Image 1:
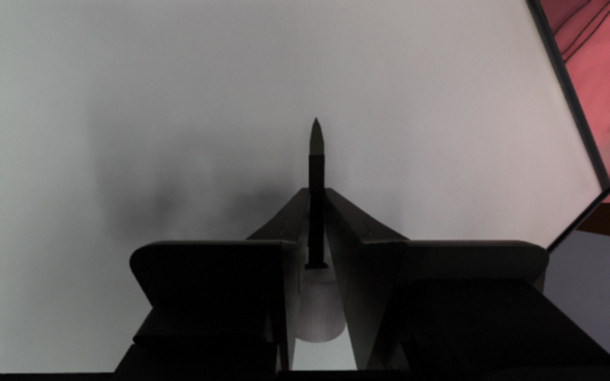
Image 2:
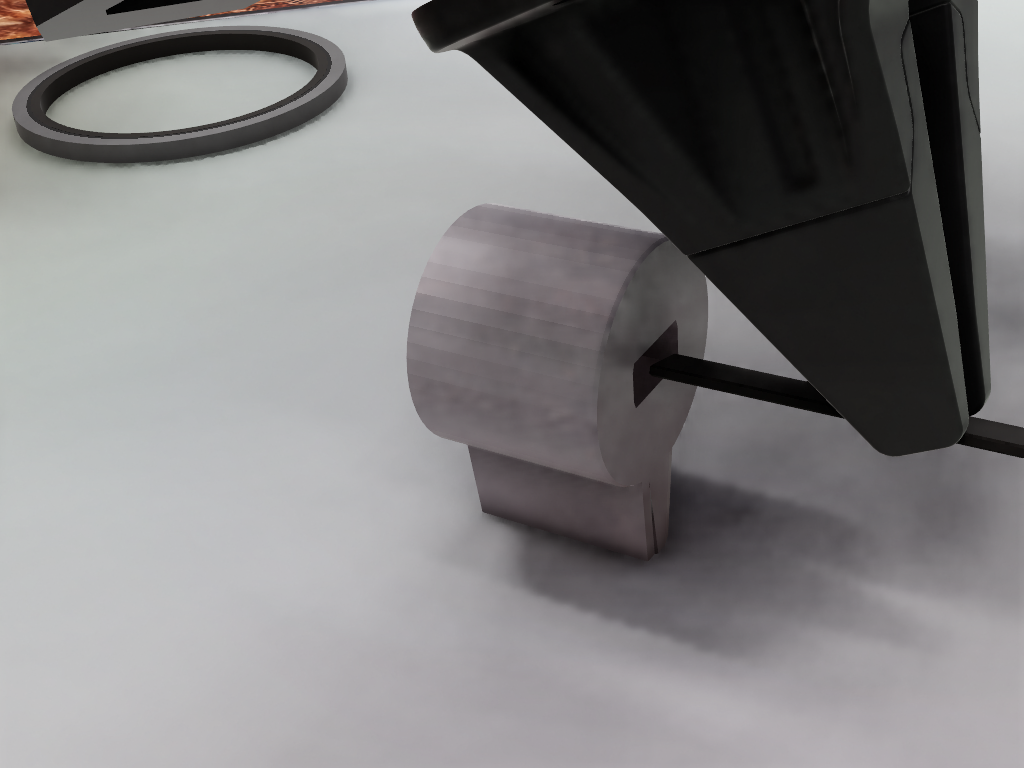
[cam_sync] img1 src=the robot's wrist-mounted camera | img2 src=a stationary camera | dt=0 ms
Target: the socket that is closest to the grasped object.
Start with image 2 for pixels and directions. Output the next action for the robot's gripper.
Turn the grasped object 18° counterclockwise, as seen from its back end. Then push it straight in.
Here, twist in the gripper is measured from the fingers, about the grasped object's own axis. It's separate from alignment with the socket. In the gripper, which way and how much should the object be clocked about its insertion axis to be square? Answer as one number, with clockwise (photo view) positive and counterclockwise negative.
-6°
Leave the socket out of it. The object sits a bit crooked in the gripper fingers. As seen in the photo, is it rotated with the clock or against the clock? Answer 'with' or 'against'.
with
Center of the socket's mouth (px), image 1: (315, 266)
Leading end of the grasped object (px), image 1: (315, 264)
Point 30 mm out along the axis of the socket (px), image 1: (317, 212)
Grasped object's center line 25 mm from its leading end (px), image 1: (316, 220)
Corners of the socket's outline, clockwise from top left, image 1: (302, 263), (325, 262), (329, 268), (304, 269)
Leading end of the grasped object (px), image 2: (661, 364)
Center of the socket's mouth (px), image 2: (656, 363)
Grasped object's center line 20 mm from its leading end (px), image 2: (799, 394)
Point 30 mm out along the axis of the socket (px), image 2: (866, 411)
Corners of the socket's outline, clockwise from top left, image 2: (677, 318), (678, 361), (634, 410), (632, 365)
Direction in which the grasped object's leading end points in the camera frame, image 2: [-0.87, -0.21, 0.45]
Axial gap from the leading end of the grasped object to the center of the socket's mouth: 0.8 mm
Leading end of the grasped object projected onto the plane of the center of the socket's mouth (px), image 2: (655, 362)
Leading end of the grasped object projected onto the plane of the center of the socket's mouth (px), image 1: (315, 266)
